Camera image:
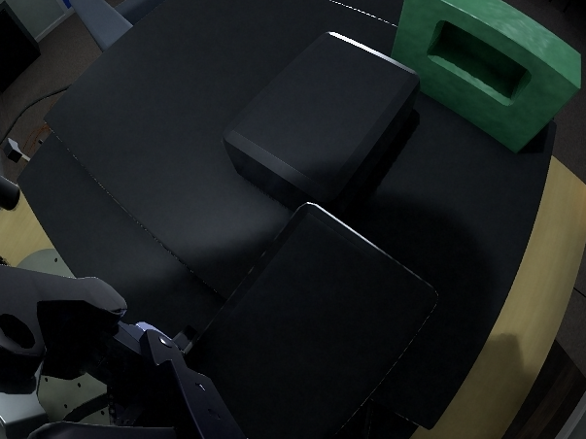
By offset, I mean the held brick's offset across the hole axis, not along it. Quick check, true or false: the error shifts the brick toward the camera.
False
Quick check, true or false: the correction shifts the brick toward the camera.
True
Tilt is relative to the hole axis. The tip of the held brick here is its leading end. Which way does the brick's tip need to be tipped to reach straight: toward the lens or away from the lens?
Away from the lens, by 5°.
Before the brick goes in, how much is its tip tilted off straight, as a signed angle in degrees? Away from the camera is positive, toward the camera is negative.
-5°
